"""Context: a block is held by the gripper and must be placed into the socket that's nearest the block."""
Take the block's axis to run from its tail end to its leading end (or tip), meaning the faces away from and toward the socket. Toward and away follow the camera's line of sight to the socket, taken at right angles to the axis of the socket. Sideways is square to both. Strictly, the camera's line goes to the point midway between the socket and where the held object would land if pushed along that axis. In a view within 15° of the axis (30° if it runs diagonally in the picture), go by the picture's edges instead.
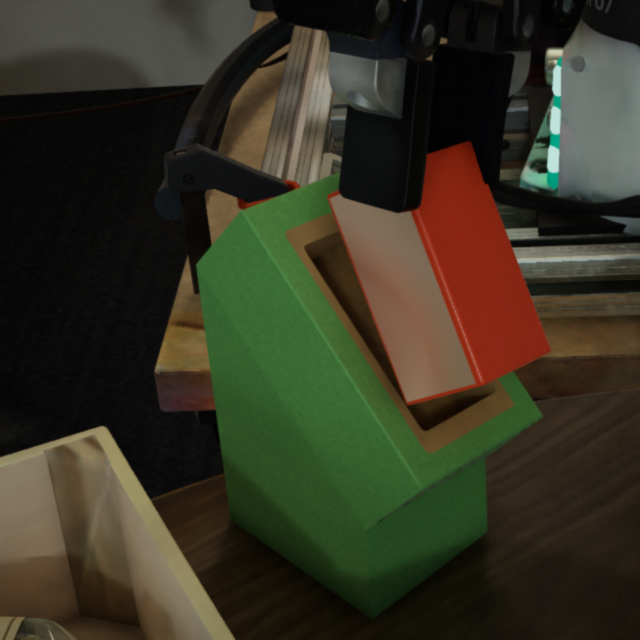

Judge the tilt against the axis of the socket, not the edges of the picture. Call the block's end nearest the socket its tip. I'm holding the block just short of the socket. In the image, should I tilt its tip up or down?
Down

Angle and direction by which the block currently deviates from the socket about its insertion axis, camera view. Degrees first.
2° clockwise

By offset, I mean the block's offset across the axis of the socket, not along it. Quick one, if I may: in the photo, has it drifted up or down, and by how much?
Up, 6.4 mm

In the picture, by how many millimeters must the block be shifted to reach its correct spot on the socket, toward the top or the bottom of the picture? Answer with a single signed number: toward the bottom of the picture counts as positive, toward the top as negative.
+6.4 mm
